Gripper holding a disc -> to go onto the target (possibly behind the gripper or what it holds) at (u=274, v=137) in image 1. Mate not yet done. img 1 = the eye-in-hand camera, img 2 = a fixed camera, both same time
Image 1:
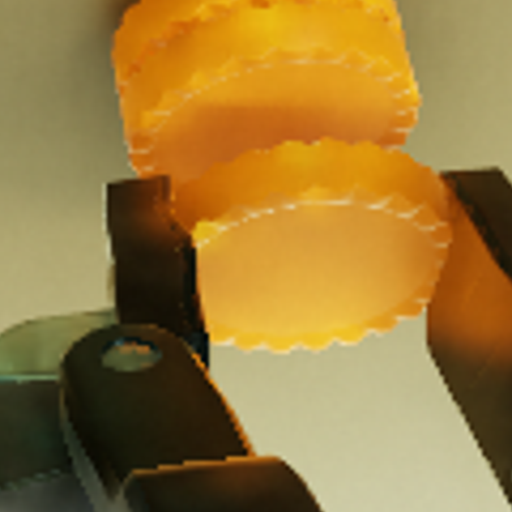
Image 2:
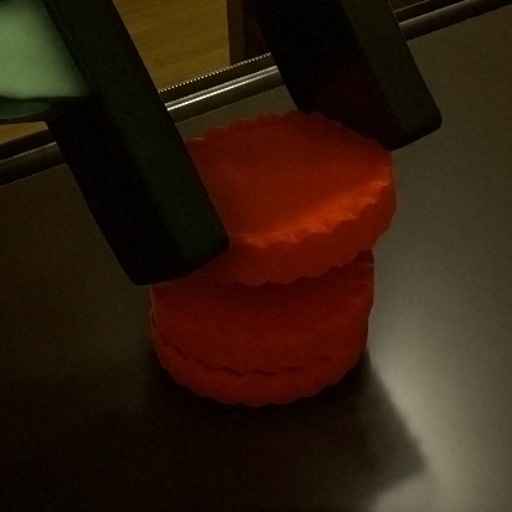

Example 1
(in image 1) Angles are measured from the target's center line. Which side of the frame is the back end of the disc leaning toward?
Left
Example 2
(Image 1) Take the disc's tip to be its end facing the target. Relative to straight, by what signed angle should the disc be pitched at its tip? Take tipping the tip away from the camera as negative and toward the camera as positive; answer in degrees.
+5°
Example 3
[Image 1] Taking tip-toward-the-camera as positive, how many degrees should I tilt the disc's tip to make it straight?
5 degrees
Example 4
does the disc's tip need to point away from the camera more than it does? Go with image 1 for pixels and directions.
no
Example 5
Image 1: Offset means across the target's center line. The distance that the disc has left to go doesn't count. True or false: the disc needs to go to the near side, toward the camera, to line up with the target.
True
